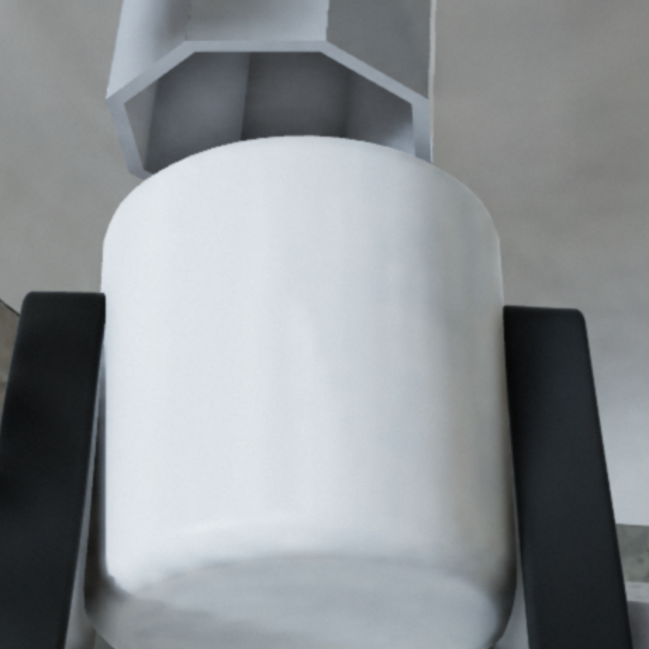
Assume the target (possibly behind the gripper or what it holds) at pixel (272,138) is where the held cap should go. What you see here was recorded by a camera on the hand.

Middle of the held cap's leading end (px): (302, 237)
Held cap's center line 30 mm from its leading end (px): (300, 573)
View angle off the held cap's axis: 58.3°
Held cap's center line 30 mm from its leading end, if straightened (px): (275, 574)
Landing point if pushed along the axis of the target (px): (305, 195)
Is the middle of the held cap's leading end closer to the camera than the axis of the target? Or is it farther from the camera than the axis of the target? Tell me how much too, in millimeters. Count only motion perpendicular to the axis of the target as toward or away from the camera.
Farther, 8.6 mm
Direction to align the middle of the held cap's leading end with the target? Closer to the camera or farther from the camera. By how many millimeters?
Closer, 8.6 mm
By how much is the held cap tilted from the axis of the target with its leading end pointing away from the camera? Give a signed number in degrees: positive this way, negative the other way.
0.9
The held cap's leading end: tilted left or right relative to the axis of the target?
Left
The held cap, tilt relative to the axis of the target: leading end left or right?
Left
